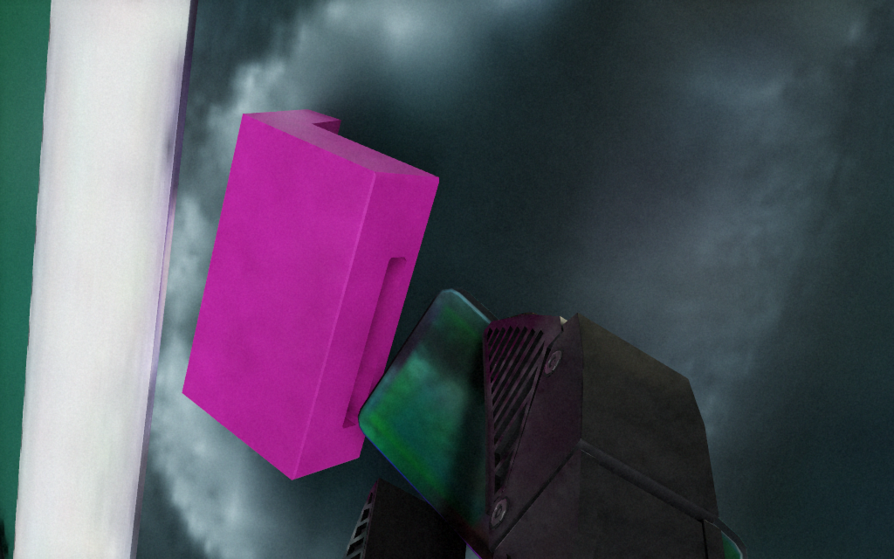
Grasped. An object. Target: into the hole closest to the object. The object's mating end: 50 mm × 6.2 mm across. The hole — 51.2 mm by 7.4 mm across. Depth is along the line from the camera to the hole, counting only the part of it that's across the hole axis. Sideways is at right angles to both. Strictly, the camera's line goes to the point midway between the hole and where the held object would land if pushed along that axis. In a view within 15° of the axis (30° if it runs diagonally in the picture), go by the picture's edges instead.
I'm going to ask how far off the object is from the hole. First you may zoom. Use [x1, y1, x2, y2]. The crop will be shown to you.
[230, 120, 610, 500]
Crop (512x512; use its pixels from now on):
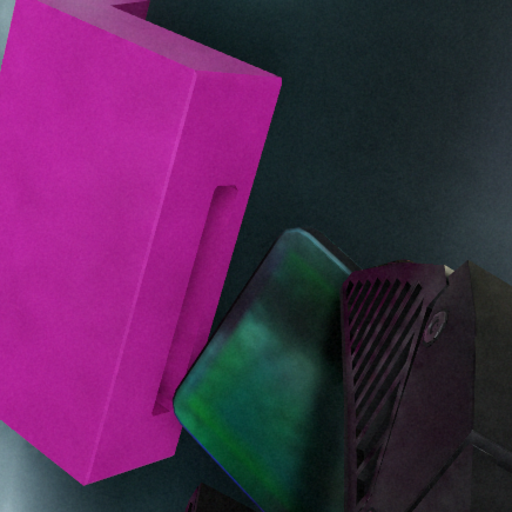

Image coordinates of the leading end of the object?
(232, 313)

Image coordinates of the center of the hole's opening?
(194, 302)

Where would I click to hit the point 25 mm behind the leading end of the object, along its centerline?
(319, 400)

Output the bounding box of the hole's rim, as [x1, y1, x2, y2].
[150, 184, 239, 416]

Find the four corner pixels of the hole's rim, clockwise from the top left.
(215, 185), (239, 184), (175, 410), (150, 416)

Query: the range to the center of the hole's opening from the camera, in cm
22.1 cm

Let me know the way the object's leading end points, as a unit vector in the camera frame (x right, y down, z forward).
[-0.69, -0.62, 0.37]

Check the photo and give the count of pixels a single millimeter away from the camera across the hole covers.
2.8

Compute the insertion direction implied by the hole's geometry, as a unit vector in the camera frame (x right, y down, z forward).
[-0.75, -0.38, 0.54]

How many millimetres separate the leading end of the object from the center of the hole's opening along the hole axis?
9 mm

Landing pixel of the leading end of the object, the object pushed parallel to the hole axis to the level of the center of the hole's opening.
(199, 294)

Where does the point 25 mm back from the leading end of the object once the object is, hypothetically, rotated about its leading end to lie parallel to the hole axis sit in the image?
(329, 371)

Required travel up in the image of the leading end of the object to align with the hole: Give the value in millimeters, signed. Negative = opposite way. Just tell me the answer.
-2

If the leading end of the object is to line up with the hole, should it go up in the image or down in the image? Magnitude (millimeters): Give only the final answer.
Down, 2 mm

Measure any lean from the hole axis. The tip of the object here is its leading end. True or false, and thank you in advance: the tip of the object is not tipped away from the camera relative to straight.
True

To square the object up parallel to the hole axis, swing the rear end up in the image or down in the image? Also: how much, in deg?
Up, 13°

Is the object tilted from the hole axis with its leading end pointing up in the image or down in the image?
Up

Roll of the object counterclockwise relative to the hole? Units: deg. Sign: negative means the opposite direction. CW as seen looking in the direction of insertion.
-3

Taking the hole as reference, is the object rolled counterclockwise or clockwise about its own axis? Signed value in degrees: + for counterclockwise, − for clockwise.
-3
